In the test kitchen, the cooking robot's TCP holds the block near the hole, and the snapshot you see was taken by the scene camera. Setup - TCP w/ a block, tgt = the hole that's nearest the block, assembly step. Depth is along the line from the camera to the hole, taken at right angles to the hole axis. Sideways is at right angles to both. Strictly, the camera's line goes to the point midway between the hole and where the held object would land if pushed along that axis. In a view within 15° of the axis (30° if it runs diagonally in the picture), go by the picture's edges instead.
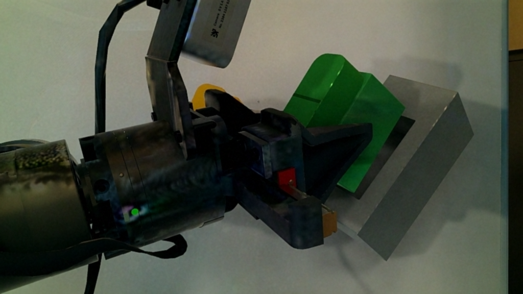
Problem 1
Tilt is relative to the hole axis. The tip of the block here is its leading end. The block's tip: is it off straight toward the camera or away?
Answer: Toward, by 6°.
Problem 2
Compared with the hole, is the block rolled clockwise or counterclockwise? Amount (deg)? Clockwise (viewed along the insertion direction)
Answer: 0 deg
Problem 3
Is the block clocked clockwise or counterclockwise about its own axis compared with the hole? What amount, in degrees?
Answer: 0 deg
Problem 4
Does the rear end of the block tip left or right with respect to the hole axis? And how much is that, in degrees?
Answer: 10 deg left
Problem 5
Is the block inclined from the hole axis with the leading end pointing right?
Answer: Yes
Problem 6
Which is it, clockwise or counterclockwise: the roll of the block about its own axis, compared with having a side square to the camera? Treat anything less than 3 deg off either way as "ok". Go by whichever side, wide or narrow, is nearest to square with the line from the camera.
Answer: Counterclockwise
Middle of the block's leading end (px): (362, 143)
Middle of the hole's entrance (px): (368, 150)
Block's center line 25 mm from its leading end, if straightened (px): (347, 122)
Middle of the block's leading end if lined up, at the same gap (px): (363, 144)
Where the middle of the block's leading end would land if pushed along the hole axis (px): (368, 150)
